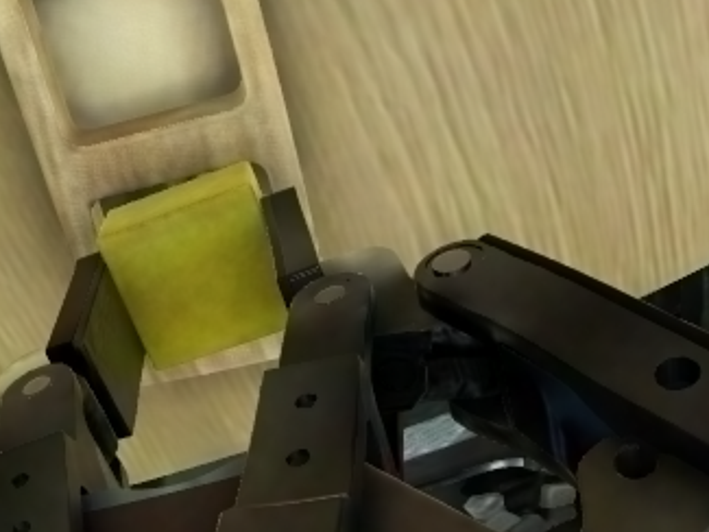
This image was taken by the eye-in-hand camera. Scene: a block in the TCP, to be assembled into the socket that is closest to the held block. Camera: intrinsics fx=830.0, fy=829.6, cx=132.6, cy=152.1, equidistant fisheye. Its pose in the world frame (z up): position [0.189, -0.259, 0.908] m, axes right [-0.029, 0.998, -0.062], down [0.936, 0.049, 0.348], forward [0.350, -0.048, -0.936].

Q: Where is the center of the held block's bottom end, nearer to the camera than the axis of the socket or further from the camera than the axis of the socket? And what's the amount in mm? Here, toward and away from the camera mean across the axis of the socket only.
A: Nearer, 7 mm

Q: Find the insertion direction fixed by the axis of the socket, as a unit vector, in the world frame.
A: [0.00, 0.00, -1.00]

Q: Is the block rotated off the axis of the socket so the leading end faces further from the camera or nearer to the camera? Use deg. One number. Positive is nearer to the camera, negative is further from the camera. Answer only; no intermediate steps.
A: -5

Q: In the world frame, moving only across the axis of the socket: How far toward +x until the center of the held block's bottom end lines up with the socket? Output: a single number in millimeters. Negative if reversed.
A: 7

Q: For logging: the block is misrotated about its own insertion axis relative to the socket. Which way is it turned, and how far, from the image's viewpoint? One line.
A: counterclockwise 7 degrees

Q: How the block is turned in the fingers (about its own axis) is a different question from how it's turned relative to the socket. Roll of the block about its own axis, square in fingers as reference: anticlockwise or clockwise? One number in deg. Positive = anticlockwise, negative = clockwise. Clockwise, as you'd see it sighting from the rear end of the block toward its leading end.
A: 1

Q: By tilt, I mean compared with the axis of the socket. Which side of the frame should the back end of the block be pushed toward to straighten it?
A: Right

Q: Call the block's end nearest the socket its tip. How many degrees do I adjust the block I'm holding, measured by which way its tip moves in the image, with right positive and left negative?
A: -3°

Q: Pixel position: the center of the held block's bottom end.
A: (203, 250)

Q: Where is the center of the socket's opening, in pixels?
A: (197, 258)

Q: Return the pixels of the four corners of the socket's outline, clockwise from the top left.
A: (85, 201), (266, 157), (301, 310), (134, 346)

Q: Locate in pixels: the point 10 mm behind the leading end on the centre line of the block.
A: (202, 269)

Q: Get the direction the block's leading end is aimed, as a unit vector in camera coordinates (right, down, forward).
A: [0.11, -0.26, 0.96]

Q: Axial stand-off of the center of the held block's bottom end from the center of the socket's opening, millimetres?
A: 10 mm

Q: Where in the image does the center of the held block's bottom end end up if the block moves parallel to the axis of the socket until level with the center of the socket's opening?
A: (203, 230)
